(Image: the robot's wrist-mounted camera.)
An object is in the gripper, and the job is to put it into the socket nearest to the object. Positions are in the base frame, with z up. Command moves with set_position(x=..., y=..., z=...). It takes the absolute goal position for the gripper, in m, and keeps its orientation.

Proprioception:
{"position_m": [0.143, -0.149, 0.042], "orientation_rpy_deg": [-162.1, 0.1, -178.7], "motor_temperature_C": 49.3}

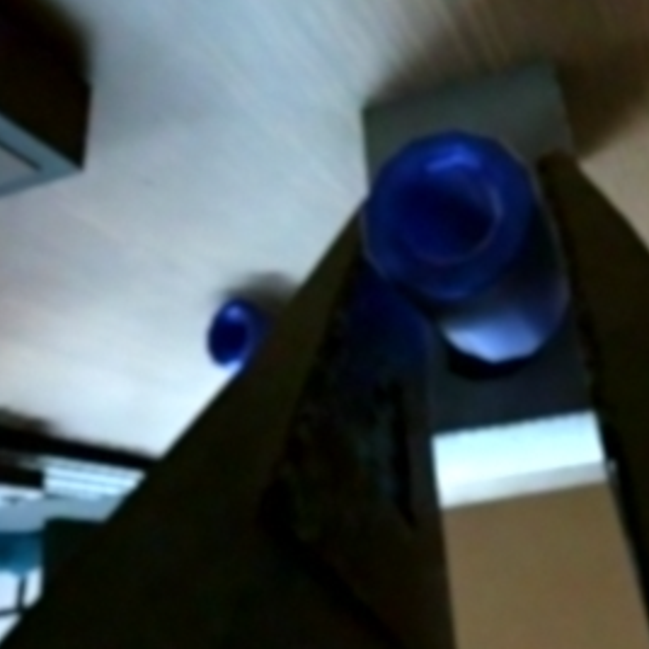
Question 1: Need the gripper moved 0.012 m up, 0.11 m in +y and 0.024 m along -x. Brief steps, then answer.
Now at [0.143, -0.149, 0.042]
Move by [-0.024, 0.110, 0.012]
x: 0.143 - 0.024 = 0.119
y: -0.149 + 0.110 = -0.039
z: 0.042 + 0.012 = 0.054
So: set_position(x=0.119, y=-0.039, z=0.054)
